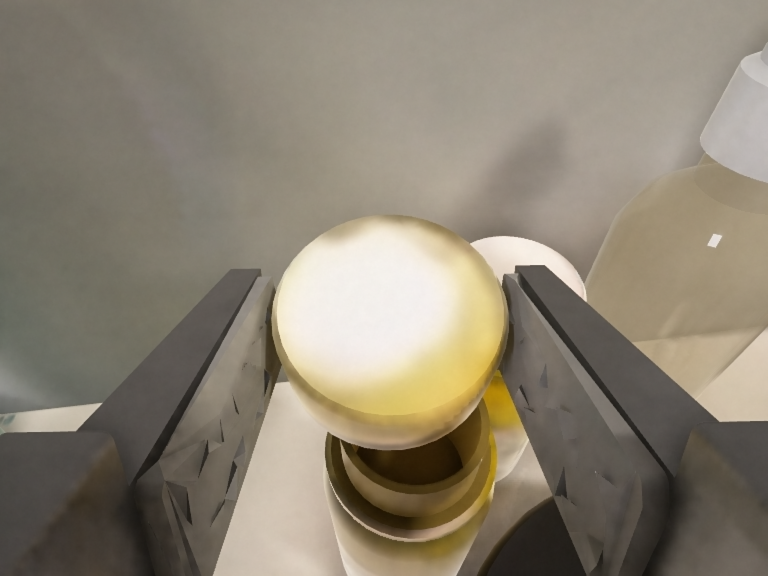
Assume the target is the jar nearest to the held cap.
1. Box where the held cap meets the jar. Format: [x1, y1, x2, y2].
[220, 186, 610, 576]
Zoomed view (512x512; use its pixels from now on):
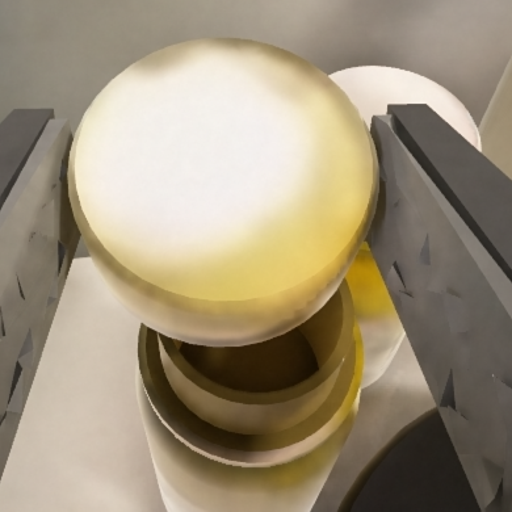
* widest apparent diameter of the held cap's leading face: 268 px
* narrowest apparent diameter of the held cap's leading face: 248 px
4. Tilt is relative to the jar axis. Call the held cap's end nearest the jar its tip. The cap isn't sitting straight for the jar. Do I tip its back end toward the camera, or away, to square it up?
Away
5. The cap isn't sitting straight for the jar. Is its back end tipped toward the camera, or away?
Toward
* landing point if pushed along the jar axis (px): (220, 273)
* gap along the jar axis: 15 mm
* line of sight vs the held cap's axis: 23.3°
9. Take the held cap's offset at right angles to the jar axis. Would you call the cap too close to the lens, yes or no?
No
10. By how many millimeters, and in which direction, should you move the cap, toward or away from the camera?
4 mm toward the camera
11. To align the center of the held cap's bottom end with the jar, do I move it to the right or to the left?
right
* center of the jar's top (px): (253, 302)
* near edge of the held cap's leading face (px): (210, 349)
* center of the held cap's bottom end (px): (221, 210)
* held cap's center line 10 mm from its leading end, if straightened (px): (222, 155)
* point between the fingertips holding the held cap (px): (221, 173)
